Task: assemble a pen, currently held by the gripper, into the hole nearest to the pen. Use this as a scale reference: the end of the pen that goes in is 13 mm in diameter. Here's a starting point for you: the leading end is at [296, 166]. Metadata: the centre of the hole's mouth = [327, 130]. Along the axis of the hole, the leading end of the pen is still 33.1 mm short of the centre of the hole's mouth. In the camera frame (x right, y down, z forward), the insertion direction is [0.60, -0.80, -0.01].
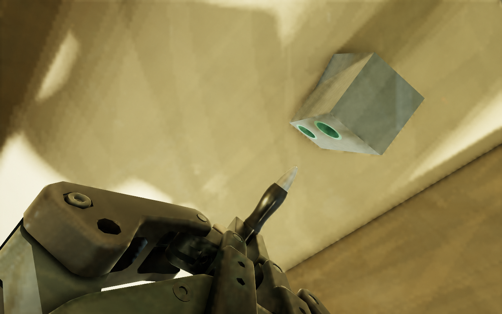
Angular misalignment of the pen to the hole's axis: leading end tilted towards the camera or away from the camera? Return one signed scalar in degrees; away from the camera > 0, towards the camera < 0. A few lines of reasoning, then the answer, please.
If it were straight, the pen would be seen about 86° from end-on
It's seen about 83° from end-on
Its rear end leans 86 - 83 = 3° towards the camera, so its leading end points away from the camera
=> 3
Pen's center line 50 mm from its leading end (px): [250, 228]
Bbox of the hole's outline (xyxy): [316, 122, 338, 137]
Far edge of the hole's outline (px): [325, 133]
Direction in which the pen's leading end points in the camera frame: [0.61, -0.80, 0.04]
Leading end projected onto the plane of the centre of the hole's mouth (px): [326, 126]
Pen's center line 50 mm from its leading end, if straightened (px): [251, 227]
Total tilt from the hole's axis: 3°
